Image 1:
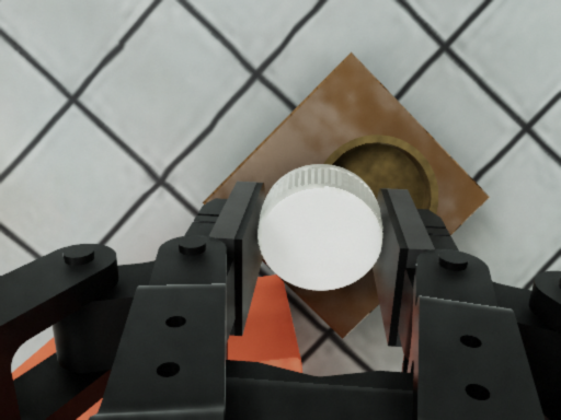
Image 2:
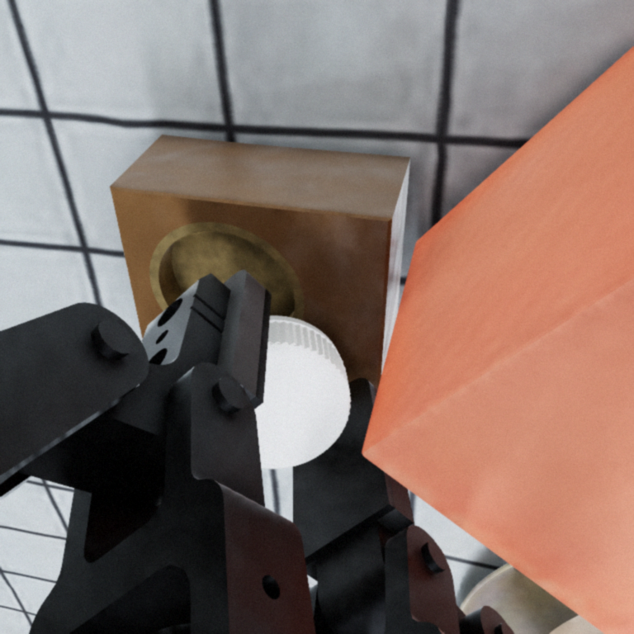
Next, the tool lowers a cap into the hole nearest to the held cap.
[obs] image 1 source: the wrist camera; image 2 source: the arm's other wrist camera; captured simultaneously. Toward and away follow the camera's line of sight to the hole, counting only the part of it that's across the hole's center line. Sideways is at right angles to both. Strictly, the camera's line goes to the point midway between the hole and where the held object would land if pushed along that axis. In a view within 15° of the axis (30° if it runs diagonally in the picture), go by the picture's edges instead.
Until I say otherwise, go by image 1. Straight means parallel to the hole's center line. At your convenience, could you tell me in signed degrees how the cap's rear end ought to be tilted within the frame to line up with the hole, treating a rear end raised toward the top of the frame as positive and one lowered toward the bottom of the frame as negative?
+21°
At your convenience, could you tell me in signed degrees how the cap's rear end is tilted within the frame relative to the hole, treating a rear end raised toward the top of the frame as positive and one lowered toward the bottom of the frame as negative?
-21°
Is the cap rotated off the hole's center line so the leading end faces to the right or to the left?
Right
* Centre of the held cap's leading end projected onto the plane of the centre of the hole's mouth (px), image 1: (315, 210)
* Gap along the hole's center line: 13.8 mm
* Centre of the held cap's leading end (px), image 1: (320, 217)
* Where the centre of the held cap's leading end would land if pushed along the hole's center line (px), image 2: (290, 336)
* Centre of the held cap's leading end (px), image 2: (272, 377)
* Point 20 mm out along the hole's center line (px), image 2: (191, 352)
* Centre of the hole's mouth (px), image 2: (225, 293)
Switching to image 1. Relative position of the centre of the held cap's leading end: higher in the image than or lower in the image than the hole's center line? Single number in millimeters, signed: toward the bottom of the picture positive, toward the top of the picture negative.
3.4
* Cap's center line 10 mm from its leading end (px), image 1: (319, 237)
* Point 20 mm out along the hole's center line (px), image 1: (392, 206)
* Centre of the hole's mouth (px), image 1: (375, 198)
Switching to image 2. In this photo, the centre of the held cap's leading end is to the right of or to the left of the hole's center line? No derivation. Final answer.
Right
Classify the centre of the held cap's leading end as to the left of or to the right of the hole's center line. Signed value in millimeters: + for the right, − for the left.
16.8
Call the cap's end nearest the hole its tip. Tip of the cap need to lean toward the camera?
Yes
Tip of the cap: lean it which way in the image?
Right
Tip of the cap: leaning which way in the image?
Left
